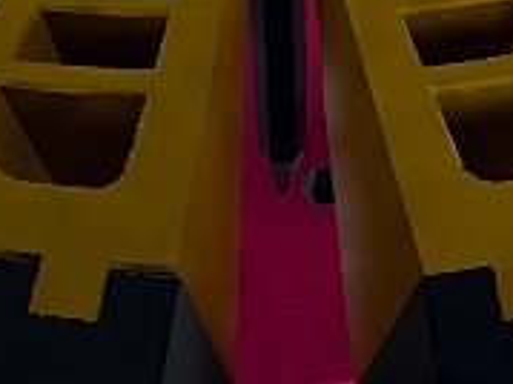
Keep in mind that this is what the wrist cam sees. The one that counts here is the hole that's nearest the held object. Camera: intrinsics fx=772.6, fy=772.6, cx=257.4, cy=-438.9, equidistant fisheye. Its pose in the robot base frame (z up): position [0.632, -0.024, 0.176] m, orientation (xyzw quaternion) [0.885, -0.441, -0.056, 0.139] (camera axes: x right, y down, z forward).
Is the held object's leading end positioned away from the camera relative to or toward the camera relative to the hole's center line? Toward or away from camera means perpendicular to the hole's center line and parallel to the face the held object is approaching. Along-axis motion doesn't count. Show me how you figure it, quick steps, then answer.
Leading end at [283, 192], hole at [329, 185]
Gap along the axis ≈ 4.8 mm
Pushed straight in, it lands at [283, 203]
Its miss has a component of 19.2 px toward the camera
Scale that way ≈ 4.84 px/mm
Offset = 19.2 / 4.84 = 4.0 mm
Final answer: toward
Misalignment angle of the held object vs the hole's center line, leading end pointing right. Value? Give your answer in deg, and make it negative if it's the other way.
1
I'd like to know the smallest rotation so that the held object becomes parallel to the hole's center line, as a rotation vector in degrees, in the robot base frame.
[6, -7, 0]
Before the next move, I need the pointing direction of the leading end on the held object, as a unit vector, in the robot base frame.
[-0.77, -0.62, 0.16]
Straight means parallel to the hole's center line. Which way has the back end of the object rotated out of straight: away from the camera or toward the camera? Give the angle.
Away from the camera, 9°
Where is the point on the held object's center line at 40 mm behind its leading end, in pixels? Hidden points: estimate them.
[278, 27]
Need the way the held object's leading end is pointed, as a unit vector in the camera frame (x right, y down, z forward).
[0.04, 0.99, 0.14]
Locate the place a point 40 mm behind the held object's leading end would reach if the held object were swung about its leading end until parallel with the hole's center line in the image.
[282, 62]
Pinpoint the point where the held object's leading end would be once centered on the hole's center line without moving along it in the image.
[330, 174]
